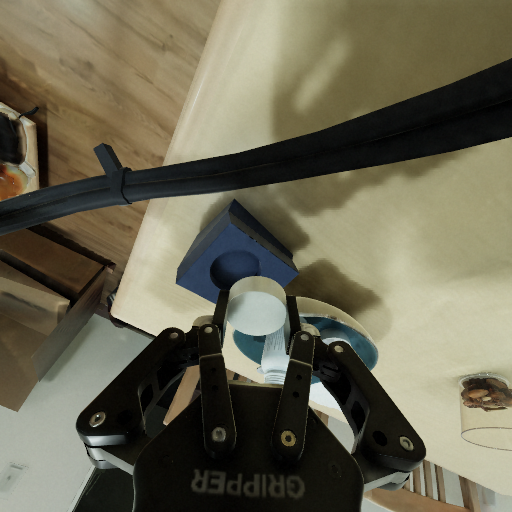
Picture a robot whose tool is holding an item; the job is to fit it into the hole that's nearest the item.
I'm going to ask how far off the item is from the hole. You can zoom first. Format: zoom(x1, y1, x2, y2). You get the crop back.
zoom(190, 230, 310, 350)
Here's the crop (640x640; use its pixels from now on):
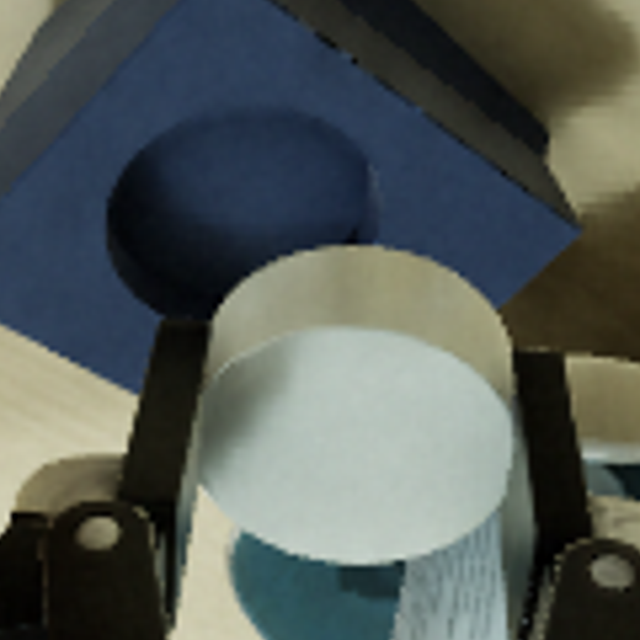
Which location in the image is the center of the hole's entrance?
(246, 224)
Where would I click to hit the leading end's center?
(357, 368)
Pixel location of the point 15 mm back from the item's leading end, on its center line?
(353, 445)
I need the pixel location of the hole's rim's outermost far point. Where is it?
(272, 326)
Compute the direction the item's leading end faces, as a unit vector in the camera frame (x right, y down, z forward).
[0.04, -0.54, 0.84]
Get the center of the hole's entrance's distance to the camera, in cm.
21.7 cm
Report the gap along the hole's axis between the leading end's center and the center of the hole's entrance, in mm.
36 mm
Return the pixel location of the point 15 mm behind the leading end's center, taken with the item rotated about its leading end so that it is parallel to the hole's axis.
(378, 444)
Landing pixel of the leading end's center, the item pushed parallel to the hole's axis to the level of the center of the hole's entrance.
(317, 221)
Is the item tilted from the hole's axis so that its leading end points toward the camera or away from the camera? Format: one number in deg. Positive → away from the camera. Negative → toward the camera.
3
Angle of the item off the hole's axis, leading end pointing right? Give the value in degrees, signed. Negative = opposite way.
13
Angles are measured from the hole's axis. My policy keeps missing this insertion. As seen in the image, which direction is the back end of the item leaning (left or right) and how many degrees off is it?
Left, 13 degrees
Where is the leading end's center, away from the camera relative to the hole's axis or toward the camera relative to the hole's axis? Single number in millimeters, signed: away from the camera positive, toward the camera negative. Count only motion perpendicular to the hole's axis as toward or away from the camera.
3
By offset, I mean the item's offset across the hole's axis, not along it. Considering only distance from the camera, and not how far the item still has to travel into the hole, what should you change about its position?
Move it closer to the camera
